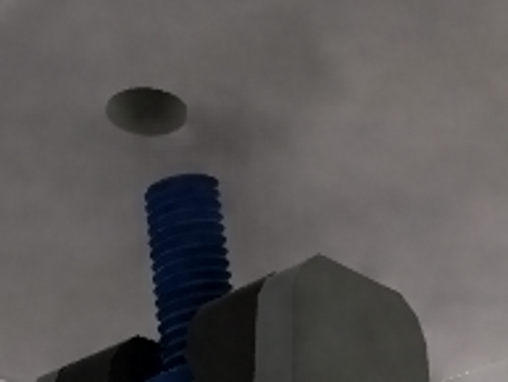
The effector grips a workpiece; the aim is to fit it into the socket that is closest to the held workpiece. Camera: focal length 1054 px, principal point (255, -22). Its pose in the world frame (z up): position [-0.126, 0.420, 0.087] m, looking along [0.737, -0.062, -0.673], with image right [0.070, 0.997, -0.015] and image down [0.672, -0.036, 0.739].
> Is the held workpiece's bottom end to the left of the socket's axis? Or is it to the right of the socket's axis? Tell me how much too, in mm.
right, 4.5 mm
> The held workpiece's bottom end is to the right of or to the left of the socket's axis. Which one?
right
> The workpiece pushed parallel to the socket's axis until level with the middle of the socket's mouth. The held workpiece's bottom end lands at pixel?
(185, 135)
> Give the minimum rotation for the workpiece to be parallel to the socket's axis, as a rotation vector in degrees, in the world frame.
[9, -11, 0]
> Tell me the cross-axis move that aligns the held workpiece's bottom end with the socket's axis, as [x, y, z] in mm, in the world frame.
[-4.6, -3.7, 0.0]
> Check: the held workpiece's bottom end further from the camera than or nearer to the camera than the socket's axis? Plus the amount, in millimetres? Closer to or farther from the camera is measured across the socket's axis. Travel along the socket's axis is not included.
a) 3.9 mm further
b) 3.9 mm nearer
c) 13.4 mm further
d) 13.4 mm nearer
a
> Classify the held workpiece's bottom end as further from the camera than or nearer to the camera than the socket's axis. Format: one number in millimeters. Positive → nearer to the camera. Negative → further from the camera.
-3.9
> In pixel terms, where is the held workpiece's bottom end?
(181, 186)
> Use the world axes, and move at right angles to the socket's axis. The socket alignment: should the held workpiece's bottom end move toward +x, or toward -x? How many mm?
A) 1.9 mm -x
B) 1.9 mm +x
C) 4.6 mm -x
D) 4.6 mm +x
C
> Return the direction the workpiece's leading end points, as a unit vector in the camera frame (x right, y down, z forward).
[-0.15, -0.84, 0.52]
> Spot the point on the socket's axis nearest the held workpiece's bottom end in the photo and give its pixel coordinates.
(141, 164)
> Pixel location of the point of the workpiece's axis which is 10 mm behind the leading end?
(192, 277)
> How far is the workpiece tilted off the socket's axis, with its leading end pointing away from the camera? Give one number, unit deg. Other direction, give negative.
-10
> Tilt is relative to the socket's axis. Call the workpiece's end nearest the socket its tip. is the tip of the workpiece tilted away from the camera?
no
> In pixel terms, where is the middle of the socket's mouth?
(146, 113)
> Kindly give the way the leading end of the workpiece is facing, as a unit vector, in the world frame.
[-0.19, -0.15, -0.97]
